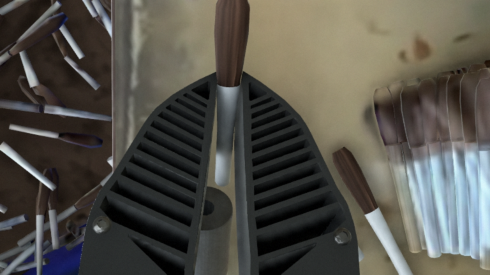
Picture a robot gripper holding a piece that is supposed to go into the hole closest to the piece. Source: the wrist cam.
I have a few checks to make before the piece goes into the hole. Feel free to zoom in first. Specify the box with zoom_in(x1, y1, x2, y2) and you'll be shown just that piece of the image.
zoom_in(150, 90, 320, 260)
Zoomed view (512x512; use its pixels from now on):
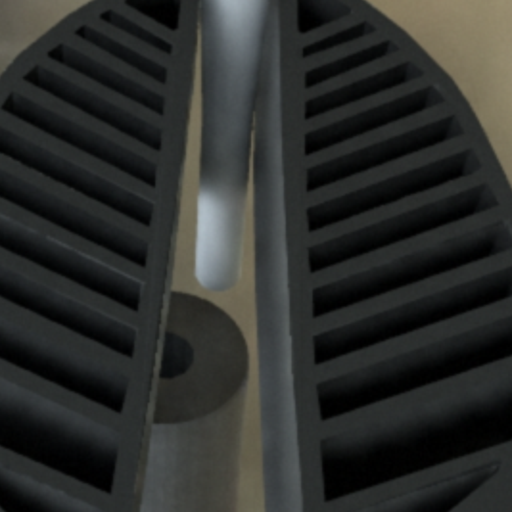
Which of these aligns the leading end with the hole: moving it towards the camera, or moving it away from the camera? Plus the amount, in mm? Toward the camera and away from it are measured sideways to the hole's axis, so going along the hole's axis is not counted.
8 mm towards
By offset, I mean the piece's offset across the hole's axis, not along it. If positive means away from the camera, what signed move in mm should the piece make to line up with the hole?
-8 mm
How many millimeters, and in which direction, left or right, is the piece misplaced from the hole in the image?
5 mm, right
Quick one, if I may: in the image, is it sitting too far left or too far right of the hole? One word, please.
right
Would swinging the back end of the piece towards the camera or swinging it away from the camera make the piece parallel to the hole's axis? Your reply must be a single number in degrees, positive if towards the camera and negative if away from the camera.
-4
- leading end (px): (218, 274)
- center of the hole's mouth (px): (164, 355)
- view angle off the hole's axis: 38°
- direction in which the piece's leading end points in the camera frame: [-0.06, 0.66, 0.75]
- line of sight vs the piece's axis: 37°
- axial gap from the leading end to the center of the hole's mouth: 3 mm
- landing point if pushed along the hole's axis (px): (217, 290)
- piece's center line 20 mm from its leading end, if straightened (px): (226, 130)
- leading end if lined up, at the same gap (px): (164, 338)
